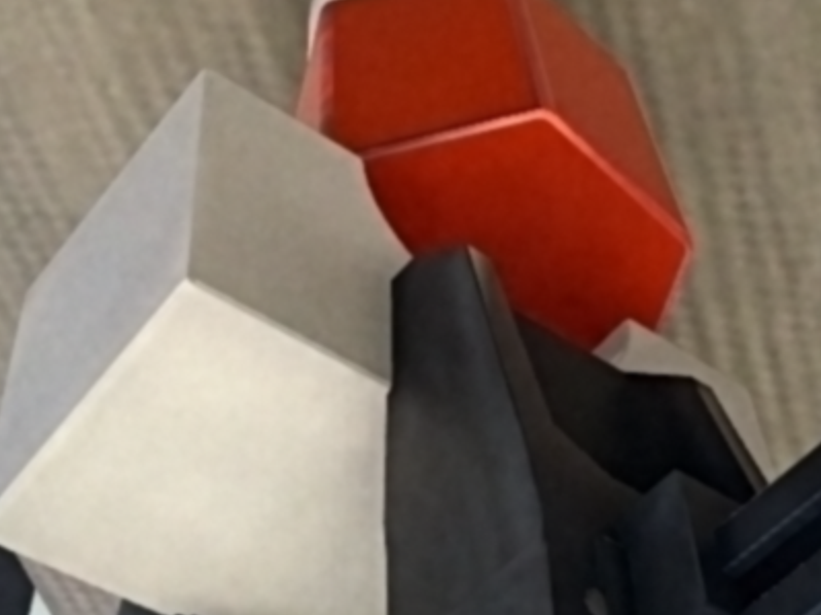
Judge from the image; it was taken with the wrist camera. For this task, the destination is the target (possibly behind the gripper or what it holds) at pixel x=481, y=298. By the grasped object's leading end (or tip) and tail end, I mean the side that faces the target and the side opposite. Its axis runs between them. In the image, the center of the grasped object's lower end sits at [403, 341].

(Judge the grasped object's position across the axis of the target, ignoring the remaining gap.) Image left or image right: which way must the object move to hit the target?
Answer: Image right
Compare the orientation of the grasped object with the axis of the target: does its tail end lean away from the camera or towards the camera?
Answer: Away
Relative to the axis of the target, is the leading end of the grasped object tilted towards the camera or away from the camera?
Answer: Towards
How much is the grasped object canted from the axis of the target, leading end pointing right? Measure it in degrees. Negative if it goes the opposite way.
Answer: 0.9
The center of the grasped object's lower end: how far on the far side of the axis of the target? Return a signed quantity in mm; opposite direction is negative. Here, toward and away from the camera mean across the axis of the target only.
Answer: -2.9
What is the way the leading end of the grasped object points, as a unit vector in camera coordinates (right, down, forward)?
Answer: [-0.09, -0.55, 0.83]
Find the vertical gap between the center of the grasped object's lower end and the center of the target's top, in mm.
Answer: 10.2 mm
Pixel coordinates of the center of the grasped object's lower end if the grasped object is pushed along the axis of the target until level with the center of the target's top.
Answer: [399, 283]
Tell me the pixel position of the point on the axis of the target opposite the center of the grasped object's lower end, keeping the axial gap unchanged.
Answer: [490, 357]
